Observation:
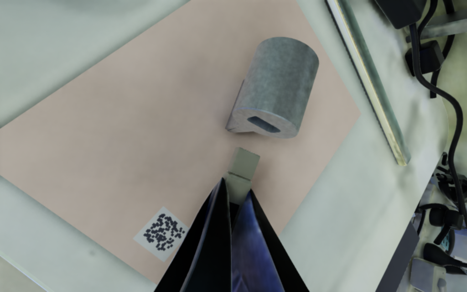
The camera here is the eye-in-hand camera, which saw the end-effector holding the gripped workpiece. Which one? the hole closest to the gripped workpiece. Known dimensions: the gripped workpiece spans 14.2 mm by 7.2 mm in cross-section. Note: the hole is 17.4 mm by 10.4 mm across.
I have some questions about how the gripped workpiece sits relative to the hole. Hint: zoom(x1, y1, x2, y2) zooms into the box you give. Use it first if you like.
zoom(200, 80, 340, 220)
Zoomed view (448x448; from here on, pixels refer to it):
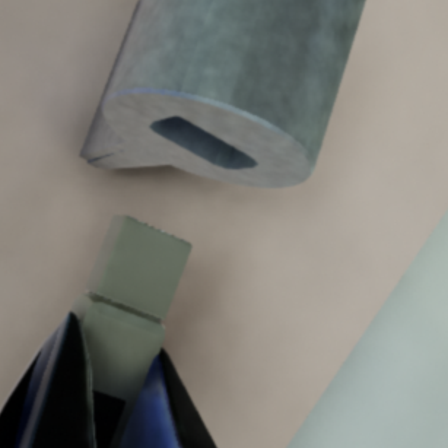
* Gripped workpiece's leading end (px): [153, 228]
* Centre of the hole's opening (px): [203, 145]
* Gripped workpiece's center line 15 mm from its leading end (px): [116, 325]
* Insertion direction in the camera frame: [0.34, -0.92, 0.19]
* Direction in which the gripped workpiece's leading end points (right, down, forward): [0.36, -0.93, 0.10]
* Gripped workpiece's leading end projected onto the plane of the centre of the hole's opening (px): [187, 132]
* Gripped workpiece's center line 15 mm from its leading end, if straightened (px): [119, 326]
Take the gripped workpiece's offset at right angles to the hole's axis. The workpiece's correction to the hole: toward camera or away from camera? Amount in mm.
Away from camera, 3.2 mm.
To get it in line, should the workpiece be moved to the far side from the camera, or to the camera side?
To the far side from the camera, 3.2 mm.
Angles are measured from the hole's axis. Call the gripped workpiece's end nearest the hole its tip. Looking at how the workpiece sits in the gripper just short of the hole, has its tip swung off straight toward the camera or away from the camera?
Its tip has swung 5° toward the camera.
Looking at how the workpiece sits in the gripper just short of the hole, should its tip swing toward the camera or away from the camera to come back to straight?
Its tip should swing 5° away from the camera.
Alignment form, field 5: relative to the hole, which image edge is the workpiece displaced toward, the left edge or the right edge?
Left edge
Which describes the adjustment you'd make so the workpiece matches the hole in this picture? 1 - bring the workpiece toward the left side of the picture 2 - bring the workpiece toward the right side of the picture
2
